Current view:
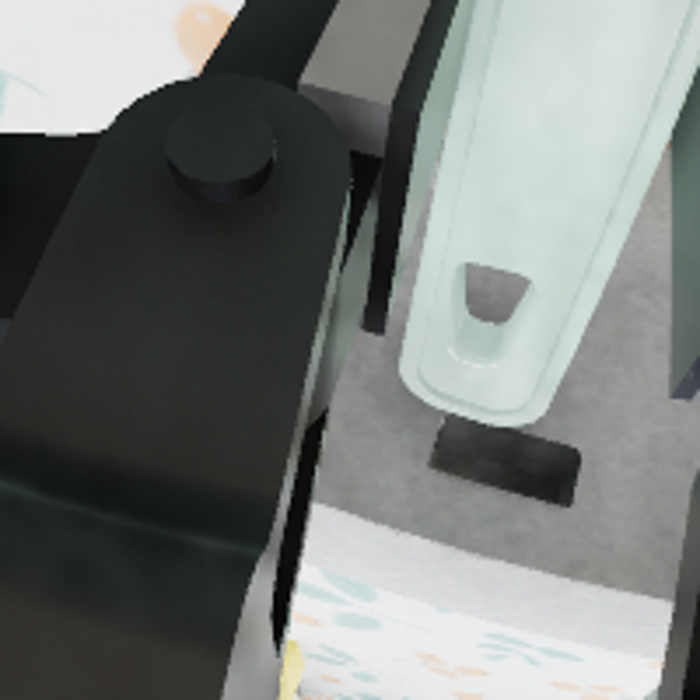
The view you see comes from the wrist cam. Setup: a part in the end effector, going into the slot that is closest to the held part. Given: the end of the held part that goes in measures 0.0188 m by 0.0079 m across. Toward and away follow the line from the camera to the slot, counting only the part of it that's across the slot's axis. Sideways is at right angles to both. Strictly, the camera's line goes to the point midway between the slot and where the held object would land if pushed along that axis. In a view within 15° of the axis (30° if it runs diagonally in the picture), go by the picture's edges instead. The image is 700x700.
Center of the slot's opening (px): (507, 459)
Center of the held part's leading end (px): (469, 394)
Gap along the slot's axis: 15.1 mm
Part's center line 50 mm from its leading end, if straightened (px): (570, 112)
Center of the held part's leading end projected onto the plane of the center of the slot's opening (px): (450, 444)
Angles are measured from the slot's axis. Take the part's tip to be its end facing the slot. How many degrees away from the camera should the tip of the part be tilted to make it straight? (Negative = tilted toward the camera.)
4°
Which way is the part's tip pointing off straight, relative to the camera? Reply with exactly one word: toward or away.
toward
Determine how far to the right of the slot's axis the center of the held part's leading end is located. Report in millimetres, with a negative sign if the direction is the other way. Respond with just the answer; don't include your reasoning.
-8.2
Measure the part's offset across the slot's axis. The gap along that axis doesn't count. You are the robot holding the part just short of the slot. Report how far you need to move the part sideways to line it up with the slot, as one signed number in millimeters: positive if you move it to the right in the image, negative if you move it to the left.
+8.2 mm
